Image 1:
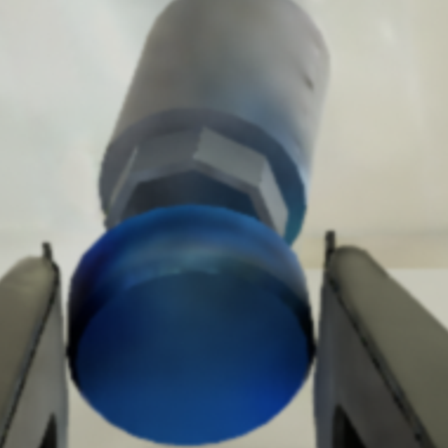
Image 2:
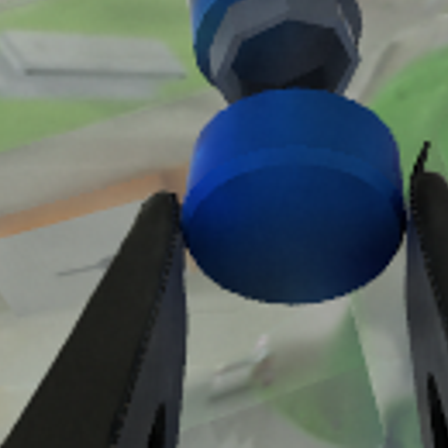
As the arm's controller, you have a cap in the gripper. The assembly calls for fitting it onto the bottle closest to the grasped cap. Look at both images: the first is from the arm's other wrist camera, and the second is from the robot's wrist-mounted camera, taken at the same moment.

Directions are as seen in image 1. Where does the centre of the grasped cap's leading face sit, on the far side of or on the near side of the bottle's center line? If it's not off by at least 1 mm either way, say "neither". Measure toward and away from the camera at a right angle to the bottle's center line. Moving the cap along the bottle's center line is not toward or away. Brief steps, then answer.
Image 1: leading end at (187, 302), bottle at (192, 234)
Image 2: leading end at (295, 166), bottle at (288, 70)
Let g be the gap along the axis, d the offset away from image 1's camera, and s the offset to the right in image 1
s ≈ 1.5 mm
In image 1 it looks 7.2 mm out along the axis: 0.61 g + 0.8 d - 0.01 s = 7.2
In image 2 it looks 11.2 mm out along the axis: 0.7 g - 0.66 d - 0.26 s = 11.2
Solving: g = 14.6 mm, d = -2.1 mm
=> Near side
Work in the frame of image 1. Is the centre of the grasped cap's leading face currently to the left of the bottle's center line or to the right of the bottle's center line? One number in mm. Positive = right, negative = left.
1.5
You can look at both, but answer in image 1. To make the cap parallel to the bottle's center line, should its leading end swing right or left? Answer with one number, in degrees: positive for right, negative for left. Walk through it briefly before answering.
Leading end at (187, 302)
10 mm back along its center line: (192, 363)
If it were straight, that would be at (172, 362)
The difference has a component of 20.0 px right
At about 9.7 px/mm, that's 20.0 / 9.7 = 2.1 mm
Its rear end leans asin(2.1 / 10) = 12° that way, so its leading end points left
=> 12
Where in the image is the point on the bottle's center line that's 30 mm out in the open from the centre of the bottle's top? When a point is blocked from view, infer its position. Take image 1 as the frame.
(145, 407)
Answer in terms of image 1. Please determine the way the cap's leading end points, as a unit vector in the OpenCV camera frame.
[-0.04, -0.64, 0.76]
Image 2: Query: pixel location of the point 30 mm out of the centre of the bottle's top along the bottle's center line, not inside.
(340, 268)
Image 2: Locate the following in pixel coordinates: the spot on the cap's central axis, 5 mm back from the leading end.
(295, 201)
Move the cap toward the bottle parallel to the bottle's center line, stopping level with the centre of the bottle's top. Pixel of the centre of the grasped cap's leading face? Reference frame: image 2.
(275, 81)
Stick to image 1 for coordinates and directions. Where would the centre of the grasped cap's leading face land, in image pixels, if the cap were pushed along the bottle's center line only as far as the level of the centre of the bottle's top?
(208, 223)
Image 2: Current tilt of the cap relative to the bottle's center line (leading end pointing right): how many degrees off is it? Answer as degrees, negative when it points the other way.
12
